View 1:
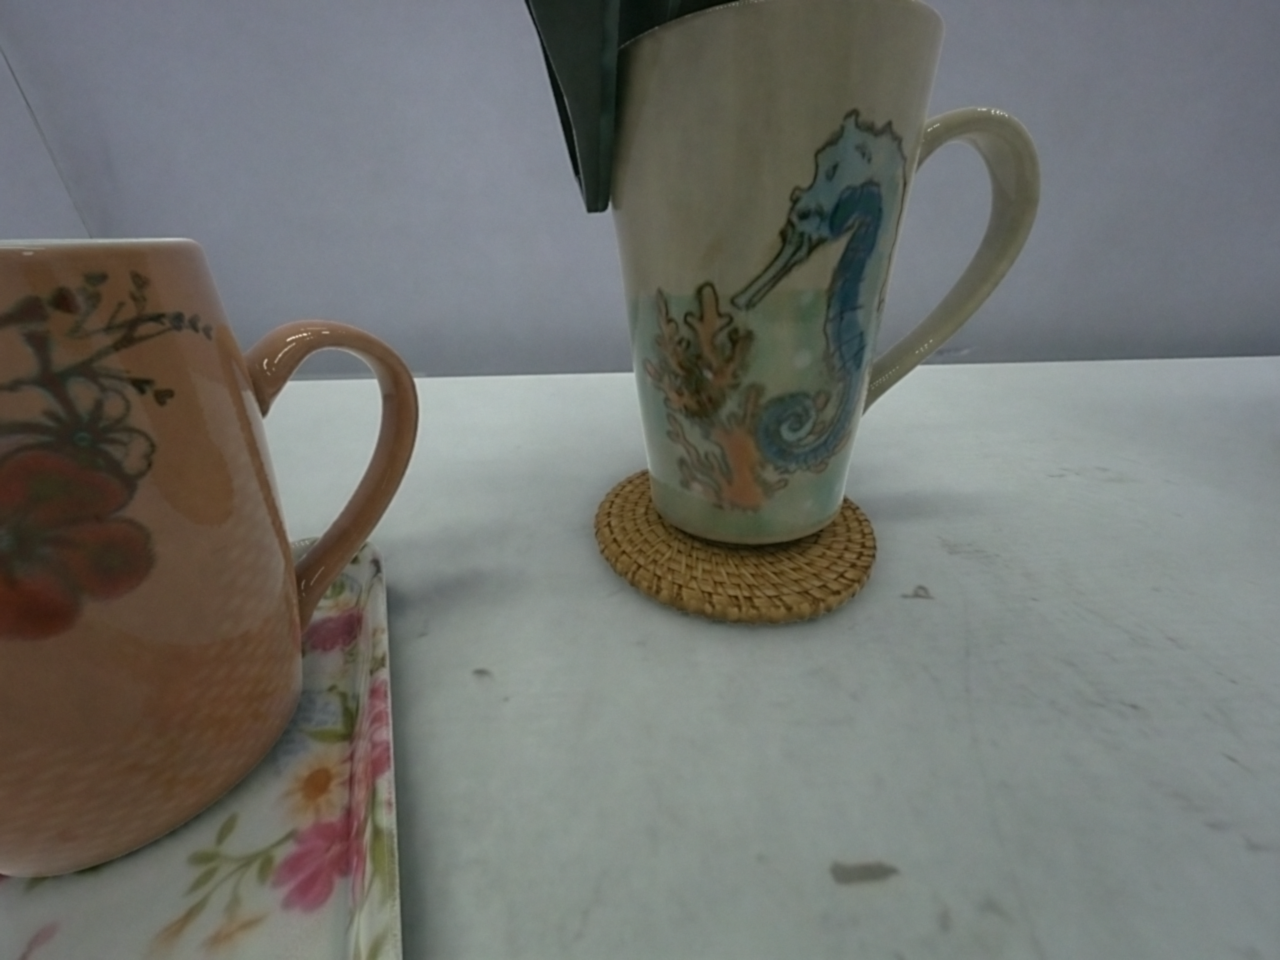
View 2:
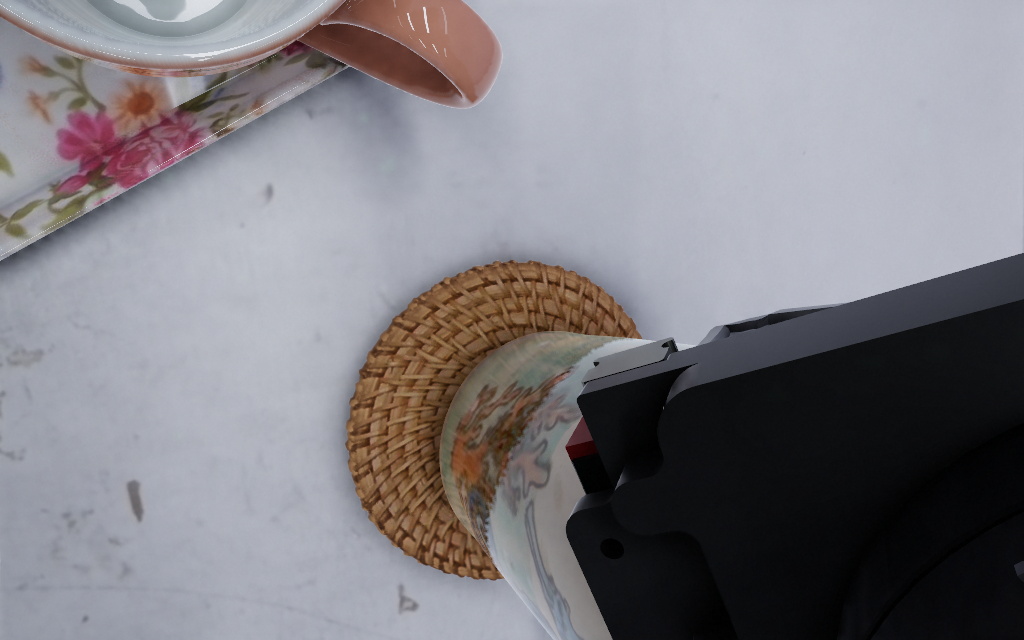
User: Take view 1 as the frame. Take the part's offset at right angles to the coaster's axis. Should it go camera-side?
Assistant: Yes.
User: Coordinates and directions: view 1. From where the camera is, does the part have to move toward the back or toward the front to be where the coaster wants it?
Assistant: front
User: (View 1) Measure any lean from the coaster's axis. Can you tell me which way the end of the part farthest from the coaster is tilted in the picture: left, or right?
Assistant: Left
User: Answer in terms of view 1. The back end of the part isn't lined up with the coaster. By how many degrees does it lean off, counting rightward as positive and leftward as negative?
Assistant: -4.2°
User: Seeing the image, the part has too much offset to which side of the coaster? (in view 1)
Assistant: The right
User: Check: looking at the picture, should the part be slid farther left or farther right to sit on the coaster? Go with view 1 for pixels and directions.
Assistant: Farther left
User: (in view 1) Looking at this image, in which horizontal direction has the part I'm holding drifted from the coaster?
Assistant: To the right.
